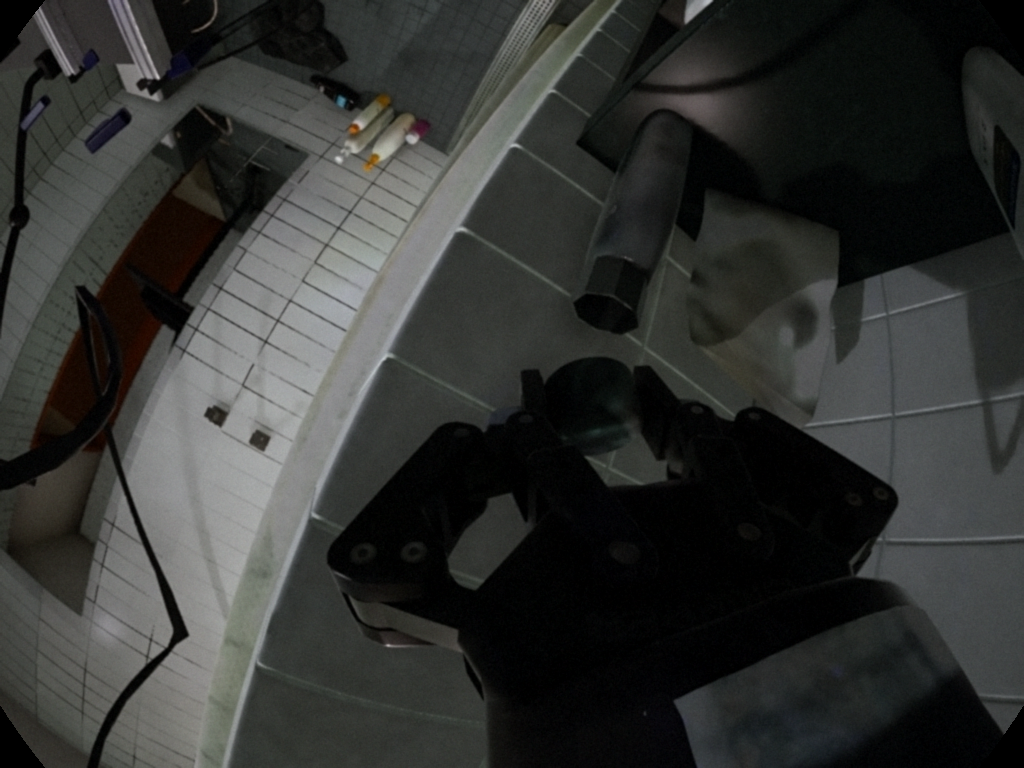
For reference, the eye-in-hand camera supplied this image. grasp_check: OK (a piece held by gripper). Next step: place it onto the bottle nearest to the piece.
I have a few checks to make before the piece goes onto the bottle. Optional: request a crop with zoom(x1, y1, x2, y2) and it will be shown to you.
zoom(460, 260, 690, 490)
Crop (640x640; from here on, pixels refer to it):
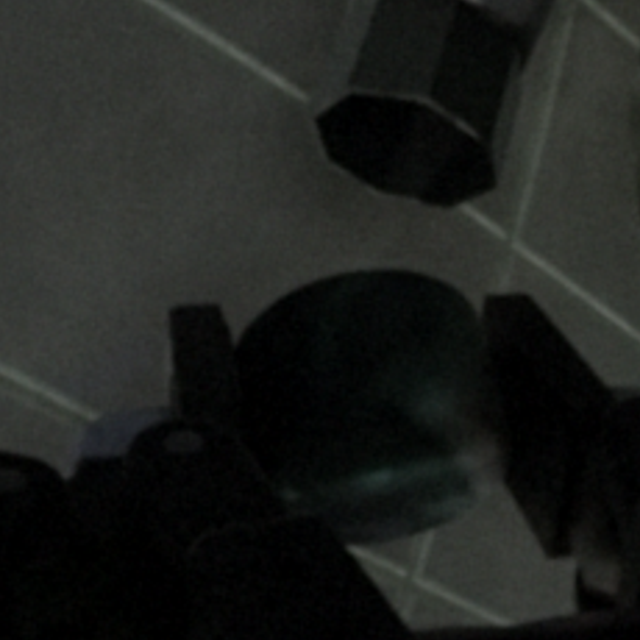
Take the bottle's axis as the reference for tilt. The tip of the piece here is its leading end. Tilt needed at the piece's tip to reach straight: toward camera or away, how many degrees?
Toward, 16°
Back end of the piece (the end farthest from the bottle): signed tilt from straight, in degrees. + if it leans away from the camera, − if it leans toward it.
-16°
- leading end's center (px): (355, 343)
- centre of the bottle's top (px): (402, 151)
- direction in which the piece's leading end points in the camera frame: [-0.05, -0.81, 0.58]
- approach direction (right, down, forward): [0.36, -0.88, 0.32]
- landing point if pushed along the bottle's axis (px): (416, 155)
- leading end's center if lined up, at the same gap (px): (340, 338)
